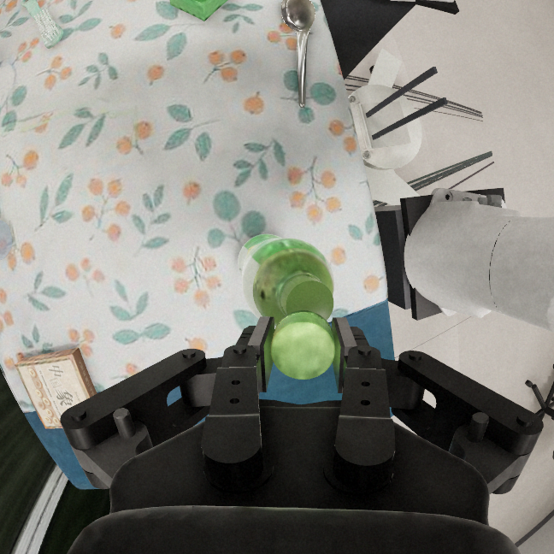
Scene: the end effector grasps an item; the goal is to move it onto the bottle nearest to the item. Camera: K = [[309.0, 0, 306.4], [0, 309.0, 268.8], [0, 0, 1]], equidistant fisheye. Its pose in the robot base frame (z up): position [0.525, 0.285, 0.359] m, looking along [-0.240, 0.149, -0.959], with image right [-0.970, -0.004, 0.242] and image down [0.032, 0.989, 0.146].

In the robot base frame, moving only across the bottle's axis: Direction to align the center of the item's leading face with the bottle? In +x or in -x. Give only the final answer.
-x

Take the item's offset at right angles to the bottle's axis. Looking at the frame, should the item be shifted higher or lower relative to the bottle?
Higher

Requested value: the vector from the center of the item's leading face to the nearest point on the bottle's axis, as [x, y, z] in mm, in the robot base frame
[-4.7, -16.3, 0.0]

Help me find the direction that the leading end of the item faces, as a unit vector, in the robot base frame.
[-0.25, 0.00, -0.97]

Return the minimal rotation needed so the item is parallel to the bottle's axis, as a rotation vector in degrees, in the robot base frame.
[0, -14, 0]

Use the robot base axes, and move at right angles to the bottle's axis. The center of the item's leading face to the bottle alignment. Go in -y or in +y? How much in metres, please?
-y, 0.0163 m

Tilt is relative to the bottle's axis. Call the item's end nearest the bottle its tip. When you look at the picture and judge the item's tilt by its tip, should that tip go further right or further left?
The tip should go further left.

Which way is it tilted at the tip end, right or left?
right
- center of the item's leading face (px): (303,338)
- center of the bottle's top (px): (310,305)
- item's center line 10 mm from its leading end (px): (302,346)
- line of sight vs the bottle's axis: 21 degrees
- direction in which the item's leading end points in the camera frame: [0.01, -0.15, 0.99]
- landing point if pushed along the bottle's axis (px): (301,335)
